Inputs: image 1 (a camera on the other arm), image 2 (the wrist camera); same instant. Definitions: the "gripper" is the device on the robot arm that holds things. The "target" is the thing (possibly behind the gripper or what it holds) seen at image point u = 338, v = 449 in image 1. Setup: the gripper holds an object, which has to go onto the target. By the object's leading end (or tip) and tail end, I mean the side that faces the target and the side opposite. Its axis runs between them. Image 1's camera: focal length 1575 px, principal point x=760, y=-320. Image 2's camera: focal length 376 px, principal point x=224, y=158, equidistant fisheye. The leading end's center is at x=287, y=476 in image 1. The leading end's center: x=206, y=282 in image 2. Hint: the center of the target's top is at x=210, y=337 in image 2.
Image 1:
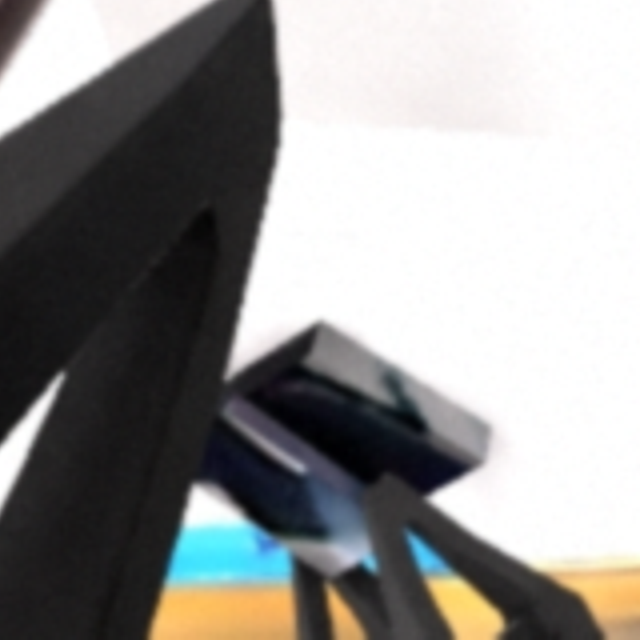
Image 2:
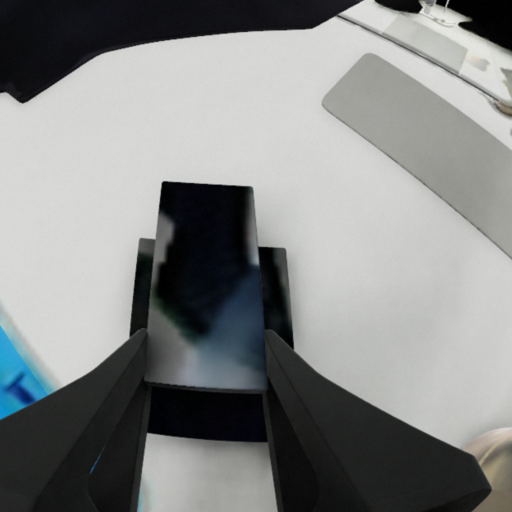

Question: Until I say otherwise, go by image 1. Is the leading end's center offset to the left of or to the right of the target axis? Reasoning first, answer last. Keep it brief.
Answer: Leading end at x=287, y=476, target at x=338, y=449
Gap along the axis ≈ 16.7 mm
Pushed straight on, it lands at x=300, y=429
Its miss has a component of 42.0 px to the left
Scale that way ≈ 3.08 px/mm
Offset = 42.0 / 3.08 = 13.6 mm
Final answer: Left

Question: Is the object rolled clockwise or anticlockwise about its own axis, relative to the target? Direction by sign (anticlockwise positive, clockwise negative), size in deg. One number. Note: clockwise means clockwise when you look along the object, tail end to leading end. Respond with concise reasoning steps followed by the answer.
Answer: Across its leading end, its midline runs from x=195, y=411 to x=375, y=538
Matched to the target, that would run from x=197, y=410 to x=373, y=539
So it's rolled about 1° anticlockwise
Final answer: 1

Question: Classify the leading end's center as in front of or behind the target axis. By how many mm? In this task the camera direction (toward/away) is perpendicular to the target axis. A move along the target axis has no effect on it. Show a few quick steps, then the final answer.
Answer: Leading end at x=287, y=476, target at x=338, y=449
Gap along the axis ≈ 16.7 mm
Pushed straight on, it lands at x=300, y=429
Its miss has a component of 12.6 px toward the viewer
Scale that way ≈ 1.95 px/mm
Offset = 12.6 / 1.95 = 6.5 mm
Final answer: In front, 6.5 mm

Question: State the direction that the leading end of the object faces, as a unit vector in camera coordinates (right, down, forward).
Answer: [0.06, -0.41, 0.91]

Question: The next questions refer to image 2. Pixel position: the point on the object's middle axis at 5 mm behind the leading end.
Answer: x=206, y=275

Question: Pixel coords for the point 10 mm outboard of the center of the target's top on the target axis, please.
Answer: x=209, y=331

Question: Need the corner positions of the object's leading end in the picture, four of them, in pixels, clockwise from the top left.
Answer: x=163, y=193, x=251, y=194, x=265, y=393, x=147, y=392

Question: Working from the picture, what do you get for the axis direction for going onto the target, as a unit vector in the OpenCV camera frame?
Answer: [-0.02, 0.62, 0.78]

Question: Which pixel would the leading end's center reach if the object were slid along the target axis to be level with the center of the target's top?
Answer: x=207, y=297
